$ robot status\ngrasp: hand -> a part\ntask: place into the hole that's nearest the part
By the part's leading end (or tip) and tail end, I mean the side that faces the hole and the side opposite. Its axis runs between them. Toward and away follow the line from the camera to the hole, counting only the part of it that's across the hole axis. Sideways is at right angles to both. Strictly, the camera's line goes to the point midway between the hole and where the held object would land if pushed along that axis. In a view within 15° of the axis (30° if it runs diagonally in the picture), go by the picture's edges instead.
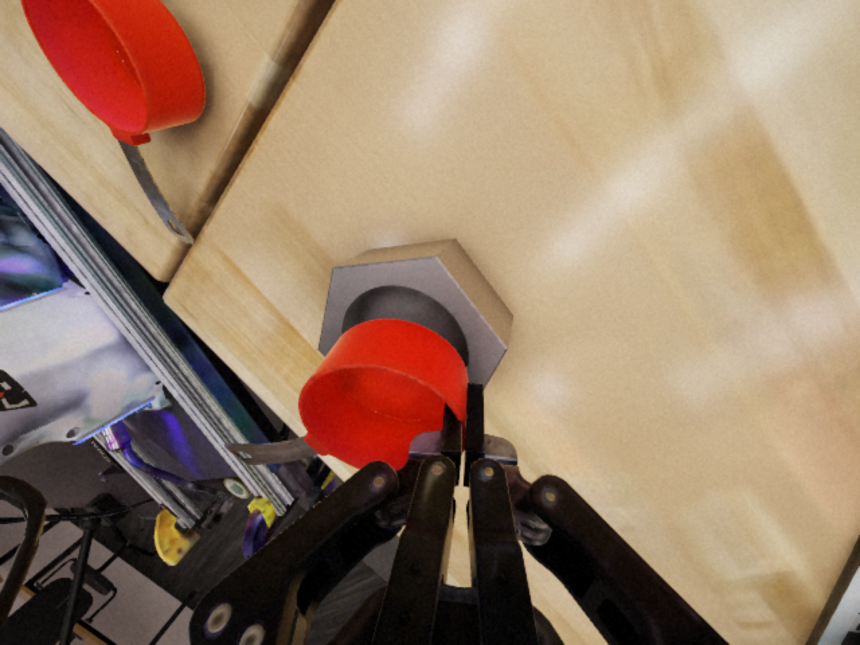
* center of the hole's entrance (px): (401, 349)
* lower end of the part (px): (399, 373)
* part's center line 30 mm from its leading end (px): (383, 420)
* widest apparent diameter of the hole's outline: 136 px
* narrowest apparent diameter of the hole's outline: 108 px
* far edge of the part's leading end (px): (373, 408)
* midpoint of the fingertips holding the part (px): (464, 398)
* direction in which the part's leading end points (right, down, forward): [0.16, -0.56, 0.81]
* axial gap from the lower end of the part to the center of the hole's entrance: 11.0 mm
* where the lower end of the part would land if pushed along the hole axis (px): (407, 362)
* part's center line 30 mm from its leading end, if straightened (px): (373, 412)
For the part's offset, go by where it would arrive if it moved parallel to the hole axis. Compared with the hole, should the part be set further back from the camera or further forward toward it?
Further forward
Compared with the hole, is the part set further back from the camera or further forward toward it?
Further back
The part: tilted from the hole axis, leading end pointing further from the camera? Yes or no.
no
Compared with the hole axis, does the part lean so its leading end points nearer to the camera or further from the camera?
nearer
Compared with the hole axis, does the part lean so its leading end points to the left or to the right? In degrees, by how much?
left, 11°
